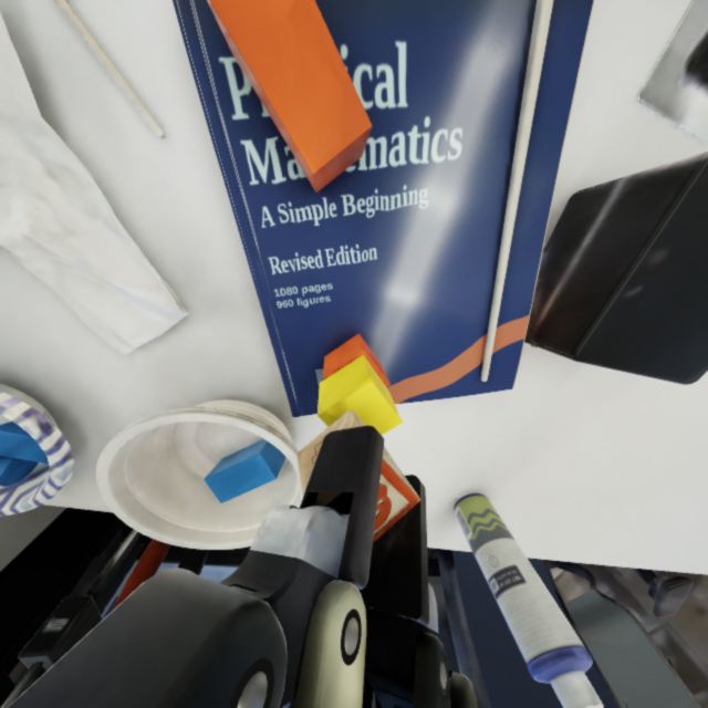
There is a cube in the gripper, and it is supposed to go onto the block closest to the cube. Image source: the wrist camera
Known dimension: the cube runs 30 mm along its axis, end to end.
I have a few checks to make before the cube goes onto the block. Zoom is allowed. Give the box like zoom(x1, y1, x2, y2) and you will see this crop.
zoom(220, 340, 440, 560)
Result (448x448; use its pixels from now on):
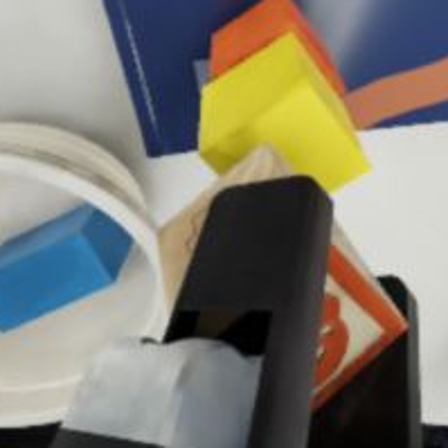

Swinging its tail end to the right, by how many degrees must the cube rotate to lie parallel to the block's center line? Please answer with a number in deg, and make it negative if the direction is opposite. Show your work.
Leading end at [249, 223]
10 mm back along its center line: [263, 257]
If it were straight, that would be at [252, 262]
The difference has a component of 12.1 px to the right
At about 5.02 px/mm, that's 12.1 / 5.02 = 2.4 mm
Its tail end leans asin(2.4 / 10) = 14° that way, so its leading end points to the left
So: -14

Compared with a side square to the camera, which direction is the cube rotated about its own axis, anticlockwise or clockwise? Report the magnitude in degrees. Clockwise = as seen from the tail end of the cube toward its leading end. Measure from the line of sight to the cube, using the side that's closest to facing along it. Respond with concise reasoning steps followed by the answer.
Across its leading end, its midline runs from [196, 268] to [302, 179]
Square to the camera, that would run from [185, 255] to [310, 193]
So it's rolled about 18° anticlockwise
So: Anticlockwise, 18°

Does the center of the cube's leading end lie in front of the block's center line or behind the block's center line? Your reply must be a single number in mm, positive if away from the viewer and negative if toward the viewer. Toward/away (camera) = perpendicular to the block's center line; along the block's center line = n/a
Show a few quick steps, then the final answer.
Leading end at [249, 223], block at [287, 163]
Gap along the axis ≈ 9.2 mm
Pushed straight on, it lands at [247, 193]
Its miss has a component of 24.6 px away from the viewer
Scale that way ≈ 3.35 px/mm
Offset = 24.6 / 3.35 = 7.3 mm
So: 7.3

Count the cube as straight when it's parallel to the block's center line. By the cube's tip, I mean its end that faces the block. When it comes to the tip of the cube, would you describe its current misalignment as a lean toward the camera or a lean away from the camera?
Away

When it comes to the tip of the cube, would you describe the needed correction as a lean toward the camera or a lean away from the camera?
Toward

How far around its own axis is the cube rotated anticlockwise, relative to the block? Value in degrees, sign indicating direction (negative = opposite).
1
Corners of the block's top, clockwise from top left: [195, 154], [310, 84], [374, 171], [267, 231]
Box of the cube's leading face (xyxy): [151, 137, 334, 300]
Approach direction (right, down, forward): [-0.09, -0.39, 0.92]
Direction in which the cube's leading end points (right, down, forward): [-0.32, -0.29, 0.90]
